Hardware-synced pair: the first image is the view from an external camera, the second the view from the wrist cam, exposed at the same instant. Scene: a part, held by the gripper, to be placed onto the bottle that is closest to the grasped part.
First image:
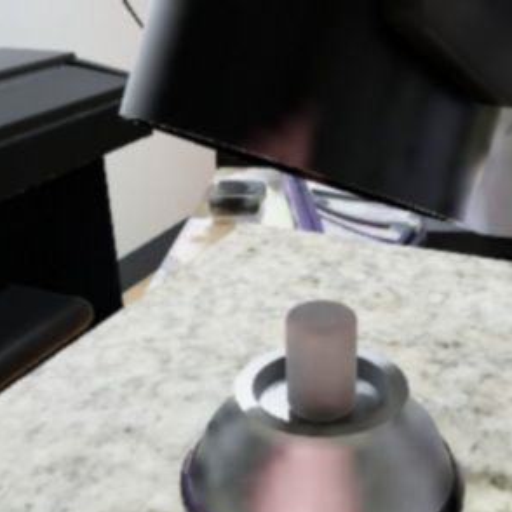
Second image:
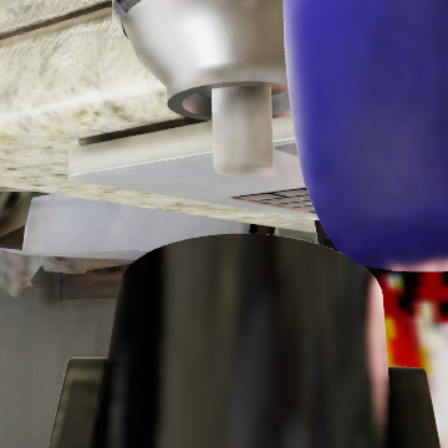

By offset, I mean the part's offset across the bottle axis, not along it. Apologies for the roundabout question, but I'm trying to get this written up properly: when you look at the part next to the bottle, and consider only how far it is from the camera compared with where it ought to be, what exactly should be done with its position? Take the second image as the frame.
Move it closer to the camera
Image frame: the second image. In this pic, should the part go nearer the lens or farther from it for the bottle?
Nearer
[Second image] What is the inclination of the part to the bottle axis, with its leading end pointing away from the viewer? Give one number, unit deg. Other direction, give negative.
26
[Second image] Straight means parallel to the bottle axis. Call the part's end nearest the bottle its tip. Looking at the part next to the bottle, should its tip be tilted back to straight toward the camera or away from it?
Its tip should be tilted back toward the camera.
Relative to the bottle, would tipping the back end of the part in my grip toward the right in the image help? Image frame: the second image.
Yes
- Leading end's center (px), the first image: (292, 172)
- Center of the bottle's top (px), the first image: (321, 313)
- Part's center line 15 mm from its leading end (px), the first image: (324, 71)
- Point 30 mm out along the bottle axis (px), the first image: (320, 131)
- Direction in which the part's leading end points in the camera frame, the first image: [-0.31, 0.94, 0.15]
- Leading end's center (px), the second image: (250, 300)
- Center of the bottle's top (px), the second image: (244, 171)
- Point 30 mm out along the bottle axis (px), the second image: (249, 328)
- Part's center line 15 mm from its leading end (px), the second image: (247, 374)
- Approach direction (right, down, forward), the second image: [-0.03, -0.98, 0.21]
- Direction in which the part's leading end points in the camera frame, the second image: [0.04, -0.79, 0.62]
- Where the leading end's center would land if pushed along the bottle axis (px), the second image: (245, 176)
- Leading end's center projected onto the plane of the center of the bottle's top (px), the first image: (295, 322)
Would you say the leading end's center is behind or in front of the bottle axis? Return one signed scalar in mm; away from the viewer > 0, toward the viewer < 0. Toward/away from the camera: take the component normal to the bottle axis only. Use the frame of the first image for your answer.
-3
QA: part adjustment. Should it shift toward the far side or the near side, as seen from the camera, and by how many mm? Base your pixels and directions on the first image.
Far side, 3 mm
